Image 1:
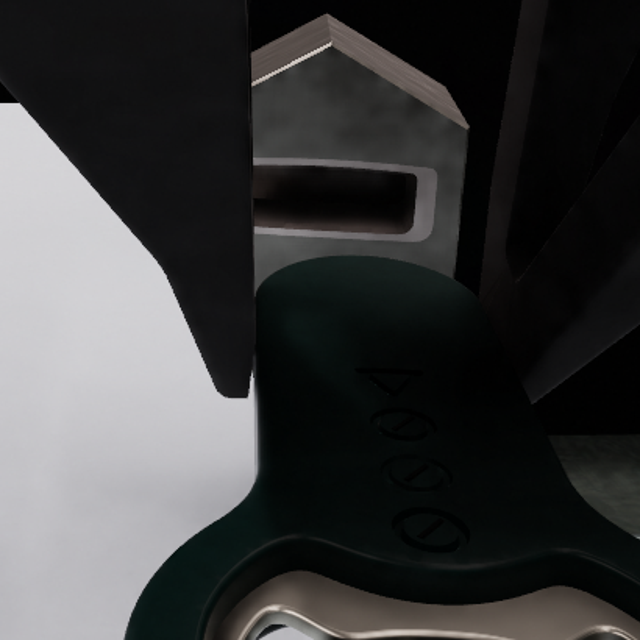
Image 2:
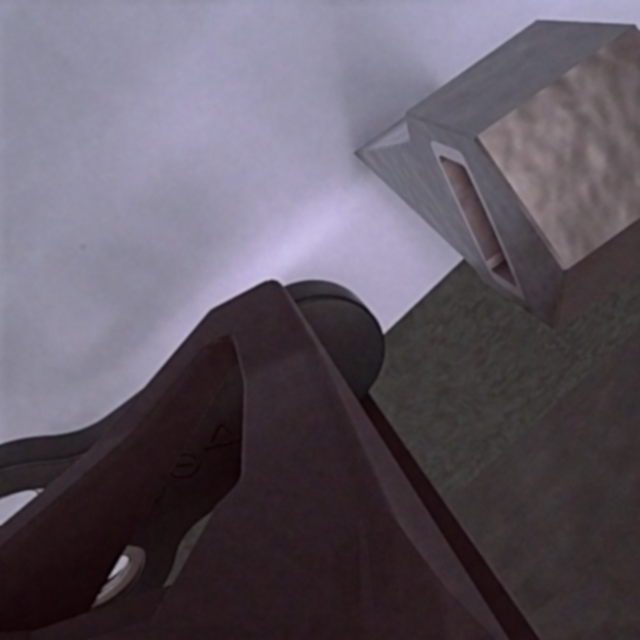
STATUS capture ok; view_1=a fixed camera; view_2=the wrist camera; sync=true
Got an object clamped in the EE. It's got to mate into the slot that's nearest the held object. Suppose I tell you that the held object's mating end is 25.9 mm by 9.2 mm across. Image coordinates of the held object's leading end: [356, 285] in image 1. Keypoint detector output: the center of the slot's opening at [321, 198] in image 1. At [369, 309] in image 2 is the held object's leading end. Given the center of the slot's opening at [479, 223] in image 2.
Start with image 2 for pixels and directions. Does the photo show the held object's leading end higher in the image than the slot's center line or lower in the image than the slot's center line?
Lower
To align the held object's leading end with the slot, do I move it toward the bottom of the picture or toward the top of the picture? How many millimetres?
Up, 1.2 mm
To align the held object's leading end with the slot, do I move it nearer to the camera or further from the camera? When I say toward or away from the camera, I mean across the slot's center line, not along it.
Nearer
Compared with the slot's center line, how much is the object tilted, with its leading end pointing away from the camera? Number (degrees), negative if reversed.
-3
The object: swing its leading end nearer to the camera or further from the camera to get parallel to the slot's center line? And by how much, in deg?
Further, 3°
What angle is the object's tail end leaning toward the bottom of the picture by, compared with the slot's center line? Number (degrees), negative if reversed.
1
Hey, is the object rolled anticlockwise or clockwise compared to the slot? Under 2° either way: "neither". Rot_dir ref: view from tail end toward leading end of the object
neither
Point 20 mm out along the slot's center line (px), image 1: [325, 244]
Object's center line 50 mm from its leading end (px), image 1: [407, 520]
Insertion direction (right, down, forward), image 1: [0.15, -0.29, 0.95]
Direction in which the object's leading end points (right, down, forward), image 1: [0.11, -0.32, 0.94]
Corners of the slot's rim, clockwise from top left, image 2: [436, 153], [466, 166], [520, 289], [489, 270]
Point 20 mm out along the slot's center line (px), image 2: [384, 290]
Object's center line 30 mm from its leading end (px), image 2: [235, 407]
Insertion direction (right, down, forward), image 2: [0.82, -0.58, 0.02]
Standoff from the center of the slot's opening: 23.6 mm
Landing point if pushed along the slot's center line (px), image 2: [475, 234]
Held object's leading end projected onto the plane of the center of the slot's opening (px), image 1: [348, 226]
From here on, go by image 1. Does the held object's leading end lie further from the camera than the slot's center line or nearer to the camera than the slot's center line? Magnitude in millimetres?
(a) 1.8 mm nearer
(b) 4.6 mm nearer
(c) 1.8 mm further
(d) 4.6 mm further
d
